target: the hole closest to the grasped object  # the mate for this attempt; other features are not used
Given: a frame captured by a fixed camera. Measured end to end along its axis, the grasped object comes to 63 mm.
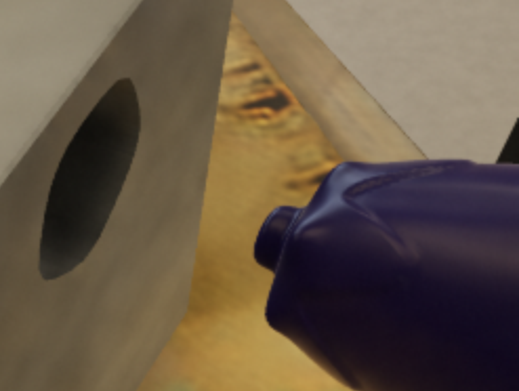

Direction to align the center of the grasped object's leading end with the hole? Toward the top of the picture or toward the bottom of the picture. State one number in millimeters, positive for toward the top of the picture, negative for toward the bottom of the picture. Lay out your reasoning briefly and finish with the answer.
Leading end at (261,231), hole at (91,184)
Gap along the axis ≈ 21.5 mm
Pushed straight in, it lands at (92,172)
Its miss has a component of 11.7 px toward the top of the picture
Scale that way ≈ 8.35 px/mm
Offset = 11.7 / 8.35 = 1.4 mm
=> -1.4
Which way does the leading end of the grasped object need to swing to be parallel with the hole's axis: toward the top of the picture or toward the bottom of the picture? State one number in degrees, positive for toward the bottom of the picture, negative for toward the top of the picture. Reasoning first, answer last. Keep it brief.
Leading end at (261,231)
20 mm back along its center line: (447,292)
If it were straight, that would be at (446,296)
The difference has a component of 3.7 px toward the top of the picture
At about 10.07 px/mm, that's 3.7 / 10.07 = 0.4 mm
Its tail end leans asin(0.4 / 20) = 1° that way, so its leading end points toward the bottom of the picture
=> -1
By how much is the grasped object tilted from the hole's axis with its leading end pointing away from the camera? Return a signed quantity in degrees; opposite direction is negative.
3
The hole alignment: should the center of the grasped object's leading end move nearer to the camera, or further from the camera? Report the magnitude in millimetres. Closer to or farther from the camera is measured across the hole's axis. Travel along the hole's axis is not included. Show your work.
Leading end at (261,231), hole at (91,184)
Gap along the axis ≈ 21.5 mm
Pushed straight in, it lands at (92,172)
Its miss has a component of 3.5 px nearer to the camera
Scale that way ≈ 2.62 px/mm
Offset = 3.5 / 2.62 = 1.3 mm
=> 1.3 mm further
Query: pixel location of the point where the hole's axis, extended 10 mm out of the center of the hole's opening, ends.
(165,211)
